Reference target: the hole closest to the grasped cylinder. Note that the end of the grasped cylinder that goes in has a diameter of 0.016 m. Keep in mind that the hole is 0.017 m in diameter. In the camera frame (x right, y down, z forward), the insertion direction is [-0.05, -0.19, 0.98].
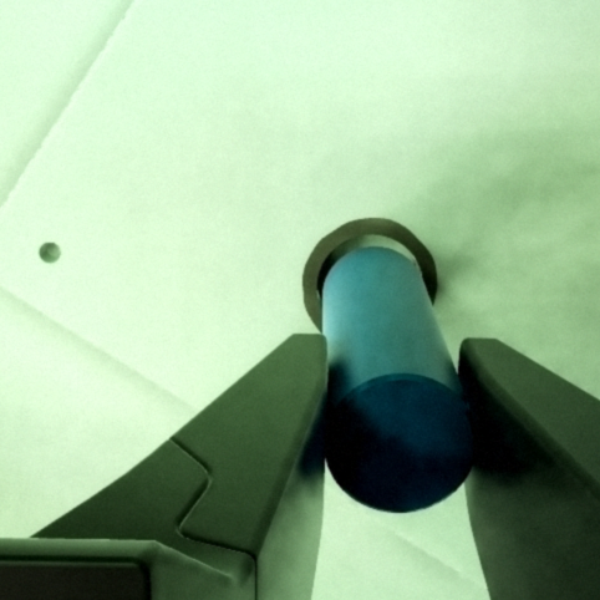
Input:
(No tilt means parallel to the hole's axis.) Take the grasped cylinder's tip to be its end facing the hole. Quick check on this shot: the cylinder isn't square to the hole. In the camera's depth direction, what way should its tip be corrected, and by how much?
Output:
Away from the camera, 2°

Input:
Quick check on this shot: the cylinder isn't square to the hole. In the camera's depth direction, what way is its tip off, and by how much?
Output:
Toward the camera, 2°

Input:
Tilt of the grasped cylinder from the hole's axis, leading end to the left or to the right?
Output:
Right

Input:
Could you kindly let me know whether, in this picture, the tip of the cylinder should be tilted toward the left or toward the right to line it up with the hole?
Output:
The tip should be tilted toward the left.

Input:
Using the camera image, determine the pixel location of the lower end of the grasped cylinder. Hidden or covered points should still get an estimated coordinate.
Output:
[373, 294]

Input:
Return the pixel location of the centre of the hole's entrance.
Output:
[369, 286]

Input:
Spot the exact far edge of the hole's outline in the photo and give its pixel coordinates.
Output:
[386, 335]

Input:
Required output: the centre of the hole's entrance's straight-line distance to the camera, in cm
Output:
14.6 cm

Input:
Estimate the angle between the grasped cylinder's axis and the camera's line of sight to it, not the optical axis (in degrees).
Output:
19°

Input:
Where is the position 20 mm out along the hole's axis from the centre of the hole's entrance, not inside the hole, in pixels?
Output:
[382, 323]

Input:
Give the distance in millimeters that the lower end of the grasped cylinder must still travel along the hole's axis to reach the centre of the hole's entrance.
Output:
4.2 mm

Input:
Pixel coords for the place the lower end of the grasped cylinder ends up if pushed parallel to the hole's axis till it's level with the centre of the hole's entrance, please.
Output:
[371, 287]

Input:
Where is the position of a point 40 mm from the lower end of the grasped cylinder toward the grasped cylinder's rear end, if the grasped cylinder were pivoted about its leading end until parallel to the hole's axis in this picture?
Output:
[406, 388]

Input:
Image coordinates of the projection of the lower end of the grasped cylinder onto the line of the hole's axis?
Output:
[372, 293]

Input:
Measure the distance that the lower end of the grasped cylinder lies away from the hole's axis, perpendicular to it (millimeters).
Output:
0.3 mm
